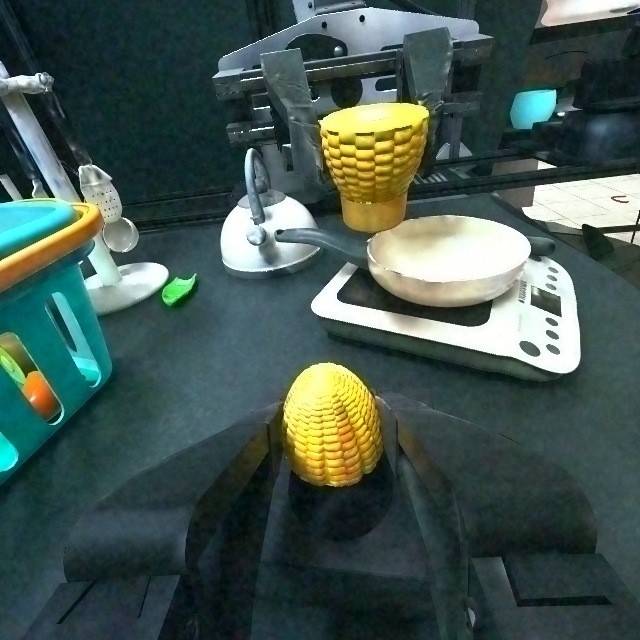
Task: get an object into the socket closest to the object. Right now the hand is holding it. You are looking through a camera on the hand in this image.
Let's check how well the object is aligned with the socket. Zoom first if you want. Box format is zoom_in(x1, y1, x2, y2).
zoom_in(180, 350, 470, 640)
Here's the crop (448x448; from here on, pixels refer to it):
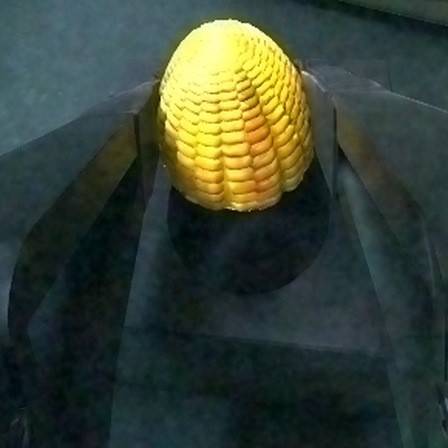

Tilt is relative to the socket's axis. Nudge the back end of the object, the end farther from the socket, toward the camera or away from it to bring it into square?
Away from it

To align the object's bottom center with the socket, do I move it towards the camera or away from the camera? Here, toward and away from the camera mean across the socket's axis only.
towards

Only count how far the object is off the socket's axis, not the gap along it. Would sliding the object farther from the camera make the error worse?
Yes

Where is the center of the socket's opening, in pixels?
[246, 203]

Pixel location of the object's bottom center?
[236, 137]

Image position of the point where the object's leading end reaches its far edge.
[227, 77]

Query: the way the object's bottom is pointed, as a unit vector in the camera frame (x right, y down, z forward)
[0.12, 0.79, 0.61]

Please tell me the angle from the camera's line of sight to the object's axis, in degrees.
33°

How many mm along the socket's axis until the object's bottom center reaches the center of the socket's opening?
16 mm

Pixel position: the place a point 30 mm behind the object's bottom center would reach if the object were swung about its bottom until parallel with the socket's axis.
[224, 58]

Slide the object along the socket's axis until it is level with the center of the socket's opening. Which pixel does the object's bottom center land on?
[242, 171]

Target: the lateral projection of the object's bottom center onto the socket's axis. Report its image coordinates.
[241, 169]

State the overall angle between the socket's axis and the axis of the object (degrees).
2°
